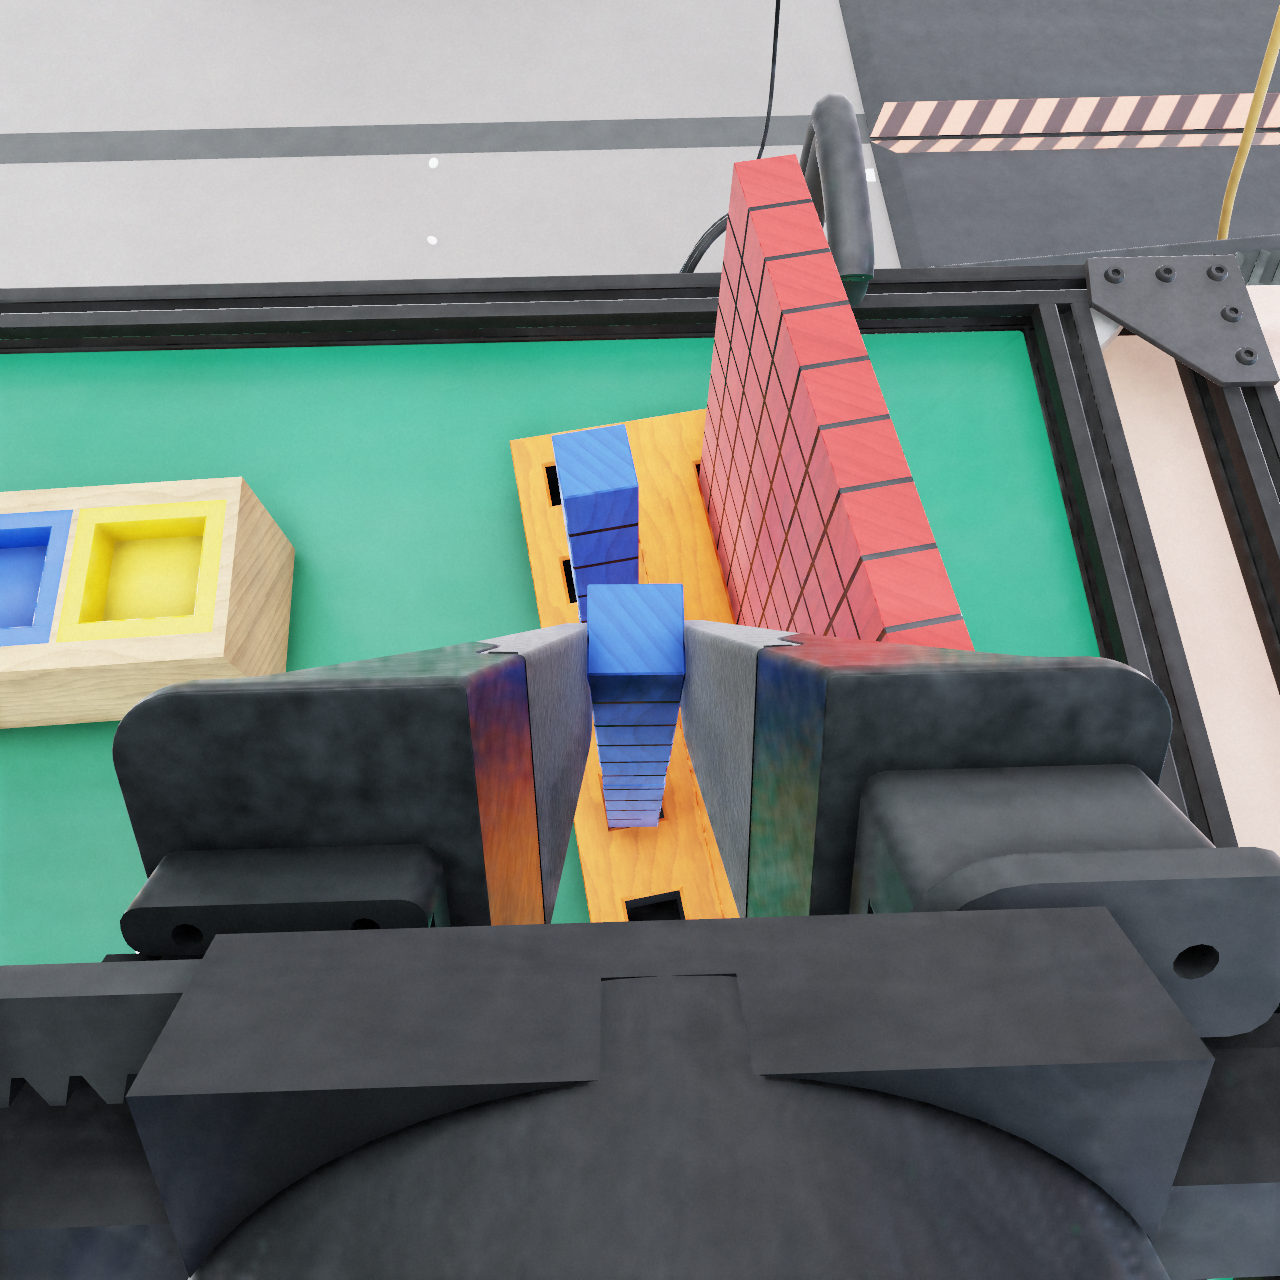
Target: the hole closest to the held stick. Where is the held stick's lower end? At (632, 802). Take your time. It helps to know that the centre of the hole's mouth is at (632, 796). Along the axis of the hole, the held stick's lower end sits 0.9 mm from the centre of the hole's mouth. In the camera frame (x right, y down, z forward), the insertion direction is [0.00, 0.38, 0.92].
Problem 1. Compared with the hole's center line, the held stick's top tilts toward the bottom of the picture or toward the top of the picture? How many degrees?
down, 2°
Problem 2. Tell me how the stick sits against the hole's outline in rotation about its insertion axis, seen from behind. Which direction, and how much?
Clockwise, 10 degrees
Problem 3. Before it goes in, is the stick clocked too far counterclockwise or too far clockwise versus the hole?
clockwise
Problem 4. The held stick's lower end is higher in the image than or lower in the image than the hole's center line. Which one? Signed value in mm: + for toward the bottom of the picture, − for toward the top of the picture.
+2.1
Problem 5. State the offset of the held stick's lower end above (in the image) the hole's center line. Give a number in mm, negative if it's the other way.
-2.1
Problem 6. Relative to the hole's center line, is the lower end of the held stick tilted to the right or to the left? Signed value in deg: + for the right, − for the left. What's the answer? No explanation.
-1
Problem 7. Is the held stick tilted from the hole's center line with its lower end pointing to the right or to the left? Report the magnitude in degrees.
left, 1°
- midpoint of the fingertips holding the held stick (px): (634, 640)
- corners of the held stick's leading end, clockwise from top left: (608, 778), (656, 778), (657, 826), (608, 827)
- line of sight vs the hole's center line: 13°
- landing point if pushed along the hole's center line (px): (632, 803)
